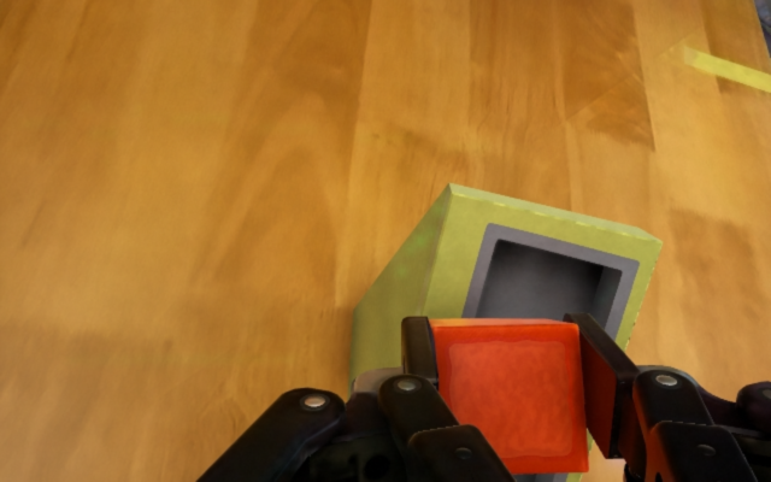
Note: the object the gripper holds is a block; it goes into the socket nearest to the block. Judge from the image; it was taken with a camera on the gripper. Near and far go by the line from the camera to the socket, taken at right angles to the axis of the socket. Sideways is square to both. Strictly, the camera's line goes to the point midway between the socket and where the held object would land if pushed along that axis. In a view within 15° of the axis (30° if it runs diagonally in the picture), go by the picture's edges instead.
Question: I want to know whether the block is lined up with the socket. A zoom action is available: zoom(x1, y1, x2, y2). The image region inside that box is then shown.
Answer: zoom(220, 52, 650, 482)
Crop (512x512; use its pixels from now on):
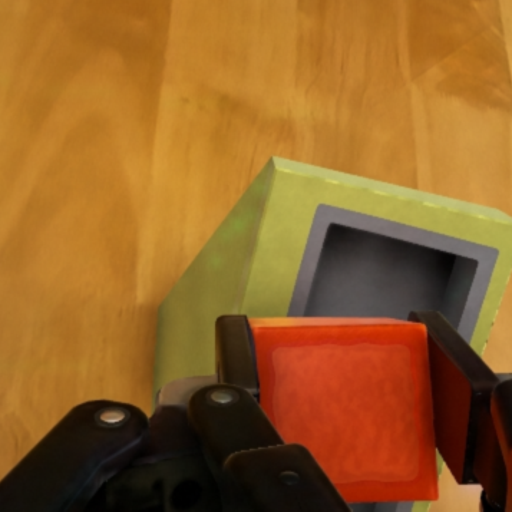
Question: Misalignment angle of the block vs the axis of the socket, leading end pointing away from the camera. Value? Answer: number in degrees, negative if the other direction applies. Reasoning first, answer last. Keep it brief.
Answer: Leading end at [318, 393]
20 mm back along its center line: [336, 405]
If it were straight, that would be at [327, 433]
The difference has a component of 21.9 px nearer to the camera
At about 4.19 px/mm, that's 21.9 / 4.19 = 5.2 mm
Its back end leans asin(5.2 / 20) = 15° that way, so its leading end points further from the camera
So: 15
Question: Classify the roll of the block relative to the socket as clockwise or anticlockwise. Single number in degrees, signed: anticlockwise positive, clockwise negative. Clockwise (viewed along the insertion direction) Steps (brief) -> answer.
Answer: Across its leading end, its midline runs from [315, 316] to [321, 471]
Matched to the socket, that would run from [335, 318] to [302, 469]
So it's rolled about 15° anticlockwise
So: 15
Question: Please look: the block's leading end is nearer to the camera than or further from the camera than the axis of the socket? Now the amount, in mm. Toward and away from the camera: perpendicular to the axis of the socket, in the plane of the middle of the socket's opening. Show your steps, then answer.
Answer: Leading end at [318, 393], socket at [382, 312]
Gap along the axis ≈ 21.7 mm
Pushed straight in, it lands at [311, 357]
Its miss has a component of 20.4 px further from the camera
Scale that way ≈ 3.44 px/mm
Offset = 20.4 / 3.44 = 5.9 mm
So: further, 5.9 mm
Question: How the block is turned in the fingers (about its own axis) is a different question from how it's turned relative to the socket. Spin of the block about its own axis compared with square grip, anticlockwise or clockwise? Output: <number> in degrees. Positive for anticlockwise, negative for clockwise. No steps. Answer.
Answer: 1
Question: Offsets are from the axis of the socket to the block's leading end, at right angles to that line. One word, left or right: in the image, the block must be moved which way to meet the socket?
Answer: right
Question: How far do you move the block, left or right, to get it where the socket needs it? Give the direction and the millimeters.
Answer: 22.5 mm right
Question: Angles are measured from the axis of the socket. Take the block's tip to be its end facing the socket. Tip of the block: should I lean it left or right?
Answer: Right.
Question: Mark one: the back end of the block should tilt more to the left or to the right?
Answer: left
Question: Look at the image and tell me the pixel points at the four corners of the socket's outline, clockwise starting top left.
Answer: [328, 221], [481, 258], [434, 399], [289, 364]
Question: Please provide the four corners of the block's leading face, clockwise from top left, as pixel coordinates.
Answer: [242, 318], [388, 314], [396, 469], [247, 473]
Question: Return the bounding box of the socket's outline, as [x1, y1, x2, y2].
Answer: [289, 221, 481, 399]
